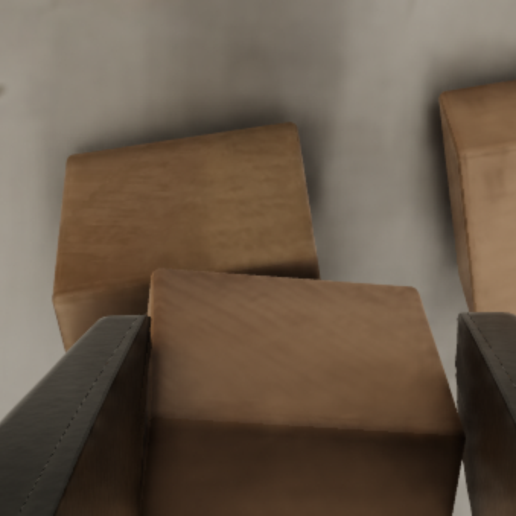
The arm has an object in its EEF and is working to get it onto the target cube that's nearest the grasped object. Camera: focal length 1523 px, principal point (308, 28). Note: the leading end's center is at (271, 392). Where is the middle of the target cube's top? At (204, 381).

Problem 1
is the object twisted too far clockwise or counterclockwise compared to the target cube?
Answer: clockwise

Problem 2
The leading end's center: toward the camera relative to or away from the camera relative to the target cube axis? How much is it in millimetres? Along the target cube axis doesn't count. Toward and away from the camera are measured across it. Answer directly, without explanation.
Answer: toward, 0.8 mm

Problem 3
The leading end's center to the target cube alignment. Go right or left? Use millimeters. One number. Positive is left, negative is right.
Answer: +7.5

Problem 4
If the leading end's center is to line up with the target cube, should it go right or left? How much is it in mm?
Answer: left, 7.5 mm

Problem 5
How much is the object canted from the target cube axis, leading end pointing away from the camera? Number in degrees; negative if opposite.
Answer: +10

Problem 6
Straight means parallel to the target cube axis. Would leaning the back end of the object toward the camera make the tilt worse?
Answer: Yes

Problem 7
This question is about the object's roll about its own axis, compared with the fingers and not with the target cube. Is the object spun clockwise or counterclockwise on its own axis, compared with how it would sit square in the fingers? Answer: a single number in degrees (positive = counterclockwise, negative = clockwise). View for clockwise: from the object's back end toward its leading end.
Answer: -8
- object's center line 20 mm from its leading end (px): (283, 498)
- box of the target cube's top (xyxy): [48, 256, 348, 496]
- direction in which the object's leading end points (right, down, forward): [-0.09, -0.31, 0.95]
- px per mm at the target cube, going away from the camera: 6.8
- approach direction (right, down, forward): [-0.08, -0.46, 0.88]
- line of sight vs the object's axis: 32°
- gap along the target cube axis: 3.8 mm
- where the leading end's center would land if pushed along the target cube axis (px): (269, 370)
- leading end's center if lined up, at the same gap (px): (205, 403)
